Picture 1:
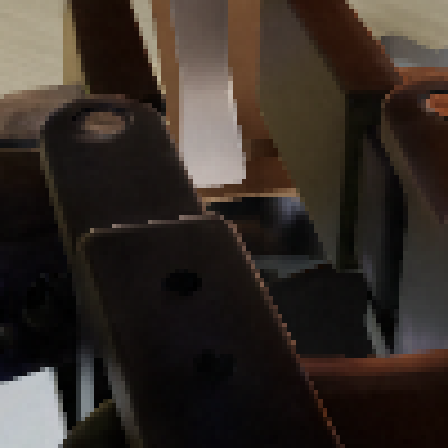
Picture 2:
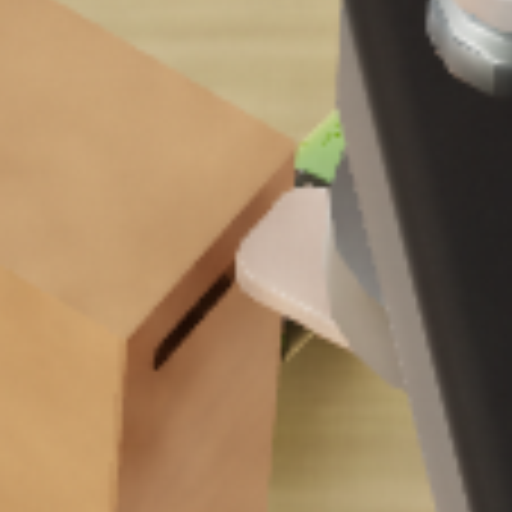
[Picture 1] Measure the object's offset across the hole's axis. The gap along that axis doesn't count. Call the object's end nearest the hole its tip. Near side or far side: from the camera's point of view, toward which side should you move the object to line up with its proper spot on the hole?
Far side
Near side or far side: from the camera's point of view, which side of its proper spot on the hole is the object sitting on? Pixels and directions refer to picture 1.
Near side
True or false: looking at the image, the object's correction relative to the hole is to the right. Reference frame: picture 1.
True
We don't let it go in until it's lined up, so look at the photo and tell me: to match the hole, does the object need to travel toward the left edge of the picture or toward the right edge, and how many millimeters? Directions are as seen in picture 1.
Toward the right edge, 6.9 mm
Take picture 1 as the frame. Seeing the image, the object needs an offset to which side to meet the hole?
The right
